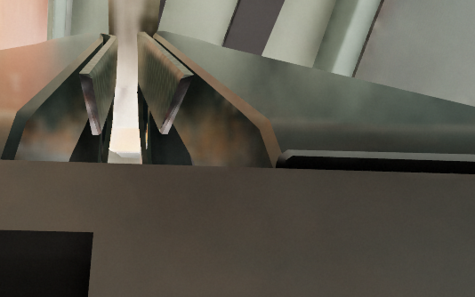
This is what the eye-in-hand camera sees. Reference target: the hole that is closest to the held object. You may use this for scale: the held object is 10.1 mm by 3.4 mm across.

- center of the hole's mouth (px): (137, 150)
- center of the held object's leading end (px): (126, 146)
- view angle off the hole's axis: 17°
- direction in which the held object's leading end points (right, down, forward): [-0.04, 0.55, 0.83]
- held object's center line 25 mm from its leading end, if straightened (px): (127, 111)
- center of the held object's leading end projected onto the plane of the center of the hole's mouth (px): (125, 151)
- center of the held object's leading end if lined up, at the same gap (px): (138, 144)

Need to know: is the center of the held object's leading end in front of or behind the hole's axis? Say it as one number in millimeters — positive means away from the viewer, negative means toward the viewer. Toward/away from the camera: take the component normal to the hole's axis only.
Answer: -0.6

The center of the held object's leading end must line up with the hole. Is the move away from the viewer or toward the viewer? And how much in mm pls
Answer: 0.6 mm away

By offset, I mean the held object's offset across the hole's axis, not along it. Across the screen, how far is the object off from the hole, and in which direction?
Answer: 3.0 mm to the left

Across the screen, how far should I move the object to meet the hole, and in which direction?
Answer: 3.0 mm to the right

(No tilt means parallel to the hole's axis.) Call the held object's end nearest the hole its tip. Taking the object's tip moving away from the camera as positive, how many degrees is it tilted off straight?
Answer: -6°

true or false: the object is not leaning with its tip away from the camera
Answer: true

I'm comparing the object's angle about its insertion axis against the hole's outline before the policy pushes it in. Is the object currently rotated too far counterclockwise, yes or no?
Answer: Yes.

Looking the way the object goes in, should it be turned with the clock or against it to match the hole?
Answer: With it
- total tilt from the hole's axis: 6°
